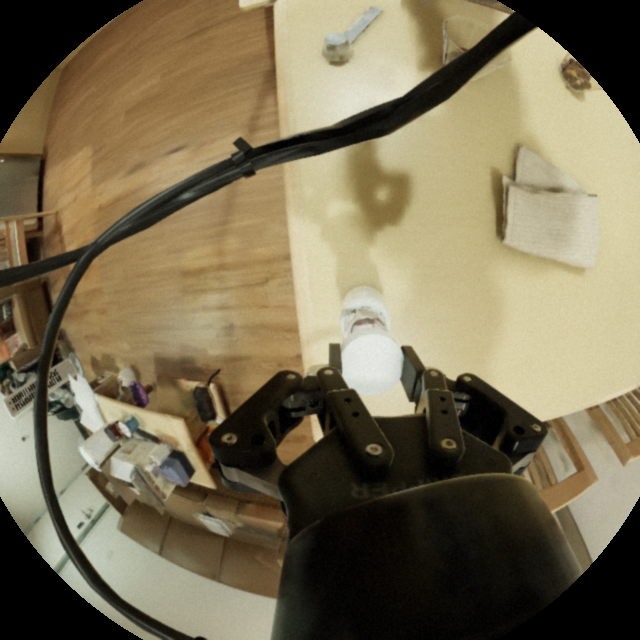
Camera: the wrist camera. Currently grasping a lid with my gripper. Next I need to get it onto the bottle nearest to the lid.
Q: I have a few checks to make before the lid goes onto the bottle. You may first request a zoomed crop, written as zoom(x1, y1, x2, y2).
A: zoom(290, 280, 420, 410)
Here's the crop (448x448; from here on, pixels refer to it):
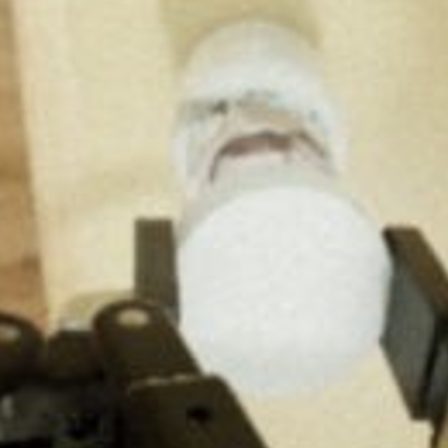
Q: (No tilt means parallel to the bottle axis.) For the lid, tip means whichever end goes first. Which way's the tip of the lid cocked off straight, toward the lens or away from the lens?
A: Away
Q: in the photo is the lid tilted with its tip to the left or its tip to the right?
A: left
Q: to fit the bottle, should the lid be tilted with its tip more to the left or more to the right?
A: right
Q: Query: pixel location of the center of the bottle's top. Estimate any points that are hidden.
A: [265, 196]
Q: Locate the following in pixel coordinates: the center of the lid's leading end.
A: [271, 266]
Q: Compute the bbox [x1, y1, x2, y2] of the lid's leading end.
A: [163, 162, 375, 362]
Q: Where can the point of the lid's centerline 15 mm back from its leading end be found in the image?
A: [281, 295]
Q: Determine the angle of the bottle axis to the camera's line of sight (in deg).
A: 23 degrees
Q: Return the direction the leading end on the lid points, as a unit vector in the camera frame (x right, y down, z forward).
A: [0.06, -0.22, 0.97]
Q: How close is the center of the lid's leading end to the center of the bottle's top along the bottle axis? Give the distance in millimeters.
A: 37 mm
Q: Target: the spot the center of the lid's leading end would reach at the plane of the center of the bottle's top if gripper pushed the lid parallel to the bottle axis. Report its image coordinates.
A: [266, 197]
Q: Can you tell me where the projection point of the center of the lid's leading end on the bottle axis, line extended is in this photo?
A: [271, 266]
